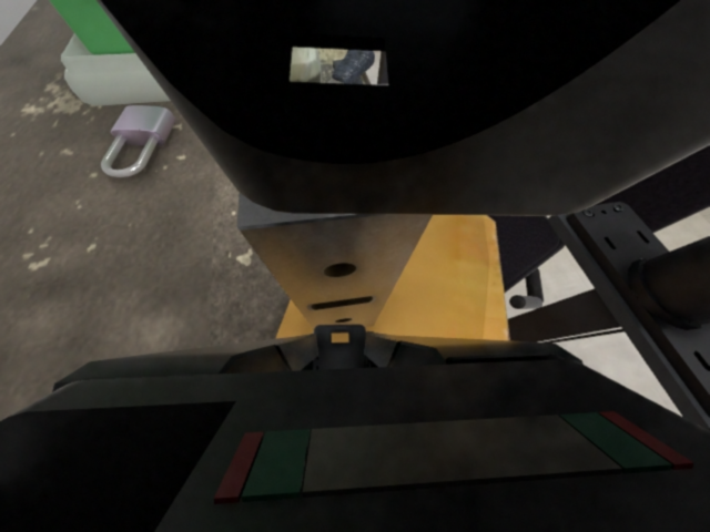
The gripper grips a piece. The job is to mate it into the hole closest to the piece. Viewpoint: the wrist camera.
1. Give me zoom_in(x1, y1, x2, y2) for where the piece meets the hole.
zoom_in(260, 240, 400, 380)
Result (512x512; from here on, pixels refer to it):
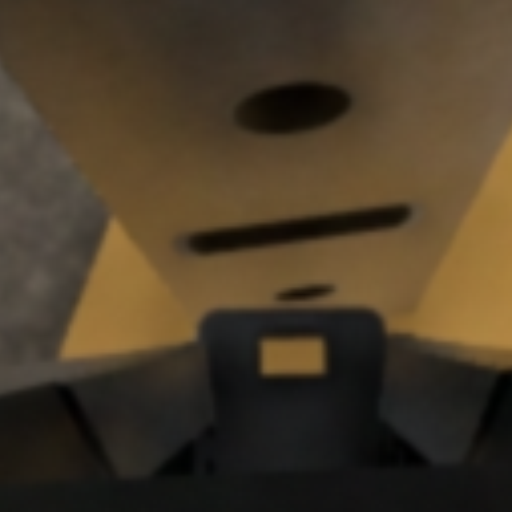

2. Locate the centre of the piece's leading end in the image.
(292,307)

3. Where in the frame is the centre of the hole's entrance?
(300,230)

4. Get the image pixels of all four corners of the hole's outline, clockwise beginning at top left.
(181,235), (415,202), (407,226), (192,257)

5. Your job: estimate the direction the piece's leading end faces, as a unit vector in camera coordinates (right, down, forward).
[-0.04, -0.92, 0.38]

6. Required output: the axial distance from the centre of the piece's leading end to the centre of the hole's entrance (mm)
12.2 mm

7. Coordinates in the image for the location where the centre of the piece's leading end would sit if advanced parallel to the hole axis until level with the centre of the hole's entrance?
(280,216)

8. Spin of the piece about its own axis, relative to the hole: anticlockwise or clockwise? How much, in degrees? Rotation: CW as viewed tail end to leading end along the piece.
clockwise, 10.1 deg

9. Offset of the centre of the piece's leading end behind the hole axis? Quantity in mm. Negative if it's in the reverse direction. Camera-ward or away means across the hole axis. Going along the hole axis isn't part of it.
-8.1

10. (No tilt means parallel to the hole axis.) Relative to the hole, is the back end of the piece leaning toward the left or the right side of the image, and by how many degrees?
Toward the left side, 6.1 degrees

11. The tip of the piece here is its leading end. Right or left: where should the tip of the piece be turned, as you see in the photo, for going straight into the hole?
left
